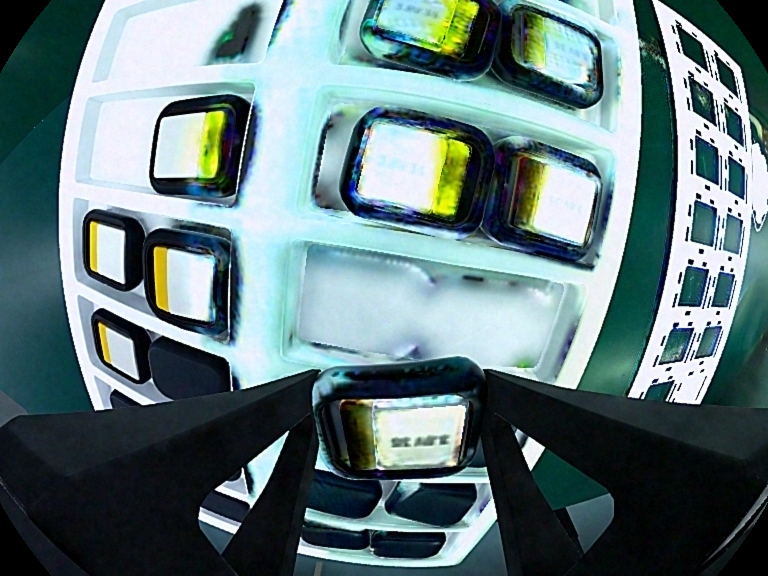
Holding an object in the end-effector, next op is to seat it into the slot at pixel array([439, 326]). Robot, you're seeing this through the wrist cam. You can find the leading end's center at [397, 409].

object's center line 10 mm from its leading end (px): [397, 431]
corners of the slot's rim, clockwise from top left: [285, 236], [589, 286], [551, 391], [281, 360]
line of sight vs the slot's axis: 25 degrees
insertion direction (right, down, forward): [0.03, -0.28, 0.96]
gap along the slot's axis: 26.9 mm
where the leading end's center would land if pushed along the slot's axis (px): [396, 365]
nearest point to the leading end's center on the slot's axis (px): [452, 364]
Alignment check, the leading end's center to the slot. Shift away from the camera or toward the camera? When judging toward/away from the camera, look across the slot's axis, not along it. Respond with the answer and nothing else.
toward
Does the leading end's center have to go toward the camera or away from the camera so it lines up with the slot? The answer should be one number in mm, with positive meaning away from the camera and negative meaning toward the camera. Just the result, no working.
-13.4
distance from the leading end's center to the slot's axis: 22.4 mm
